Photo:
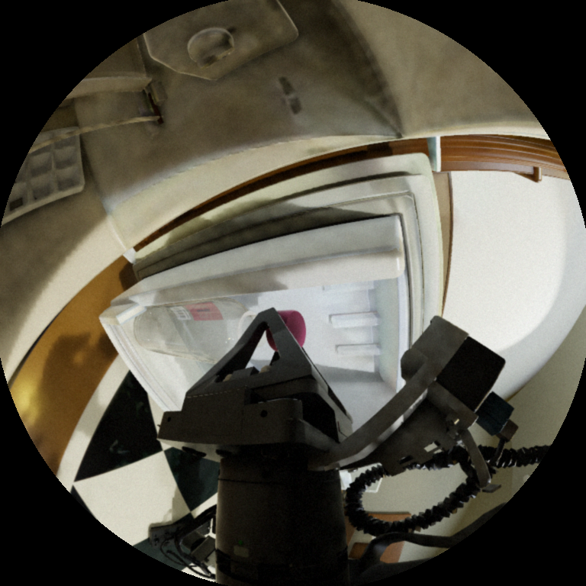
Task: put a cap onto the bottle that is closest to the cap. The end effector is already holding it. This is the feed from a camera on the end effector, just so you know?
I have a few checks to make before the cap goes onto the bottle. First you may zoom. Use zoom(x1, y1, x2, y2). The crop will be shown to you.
zoom(230, 270, 330, 370)
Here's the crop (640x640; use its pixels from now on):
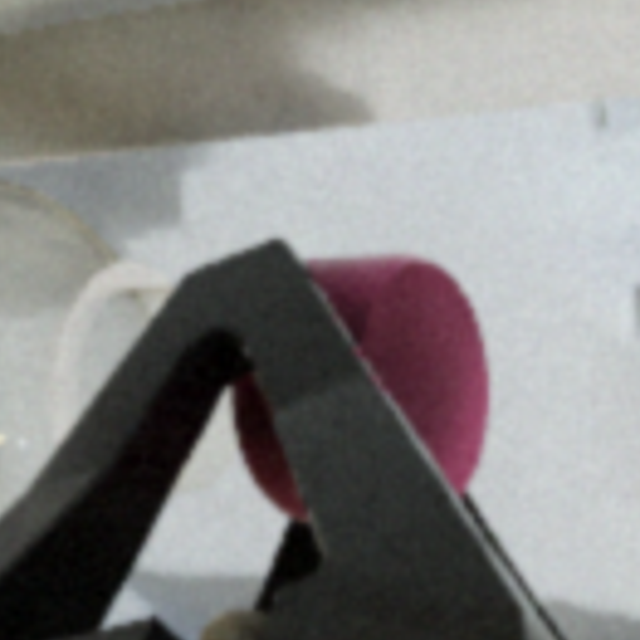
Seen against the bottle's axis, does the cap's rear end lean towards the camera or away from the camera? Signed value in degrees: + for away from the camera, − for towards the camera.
-6.3
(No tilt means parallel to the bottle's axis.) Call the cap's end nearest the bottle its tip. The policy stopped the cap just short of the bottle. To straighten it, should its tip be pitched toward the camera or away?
Its tip should be pitched toward the camera.
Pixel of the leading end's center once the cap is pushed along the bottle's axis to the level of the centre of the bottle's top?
(203, 392)
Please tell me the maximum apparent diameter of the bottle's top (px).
206 px
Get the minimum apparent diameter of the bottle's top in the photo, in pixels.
115 px
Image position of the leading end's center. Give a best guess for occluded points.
(311, 391)
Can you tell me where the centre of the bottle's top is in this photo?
(193, 388)
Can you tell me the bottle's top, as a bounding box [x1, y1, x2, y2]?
[131, 285, 247, 491]
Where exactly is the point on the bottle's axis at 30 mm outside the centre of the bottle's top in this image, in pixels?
(418, 385)
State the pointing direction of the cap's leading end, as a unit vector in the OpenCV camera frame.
[-0.85, 0.11, 0.51]
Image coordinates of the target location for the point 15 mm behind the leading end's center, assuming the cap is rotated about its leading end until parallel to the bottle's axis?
(427, 389)
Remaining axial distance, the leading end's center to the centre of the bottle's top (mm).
15.3 mm
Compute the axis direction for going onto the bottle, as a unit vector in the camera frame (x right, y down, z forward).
[-0.90, 0.10, 0.41]
